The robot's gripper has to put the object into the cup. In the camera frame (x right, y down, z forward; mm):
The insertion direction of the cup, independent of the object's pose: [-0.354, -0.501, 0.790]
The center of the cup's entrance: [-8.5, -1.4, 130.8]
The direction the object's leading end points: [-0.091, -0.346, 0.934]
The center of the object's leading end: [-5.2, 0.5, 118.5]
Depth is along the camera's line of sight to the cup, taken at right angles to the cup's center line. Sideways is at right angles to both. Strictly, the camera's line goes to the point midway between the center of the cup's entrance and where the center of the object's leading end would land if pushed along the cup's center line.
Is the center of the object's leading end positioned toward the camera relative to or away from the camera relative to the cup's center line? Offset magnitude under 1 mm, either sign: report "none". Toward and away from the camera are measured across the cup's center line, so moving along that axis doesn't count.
toward
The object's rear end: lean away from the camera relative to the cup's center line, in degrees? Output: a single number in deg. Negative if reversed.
-18
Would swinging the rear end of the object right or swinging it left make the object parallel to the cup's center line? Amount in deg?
right, 8 degrees
